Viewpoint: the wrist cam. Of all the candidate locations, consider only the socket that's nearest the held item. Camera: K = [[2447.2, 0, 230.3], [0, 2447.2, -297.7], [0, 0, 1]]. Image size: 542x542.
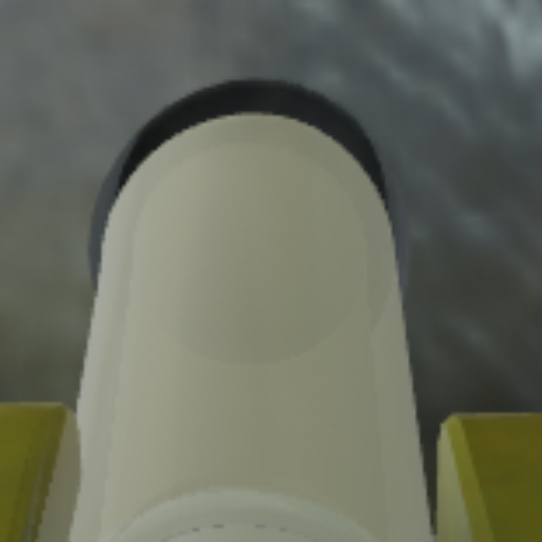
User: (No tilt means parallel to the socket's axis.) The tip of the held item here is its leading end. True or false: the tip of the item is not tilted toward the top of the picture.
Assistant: False
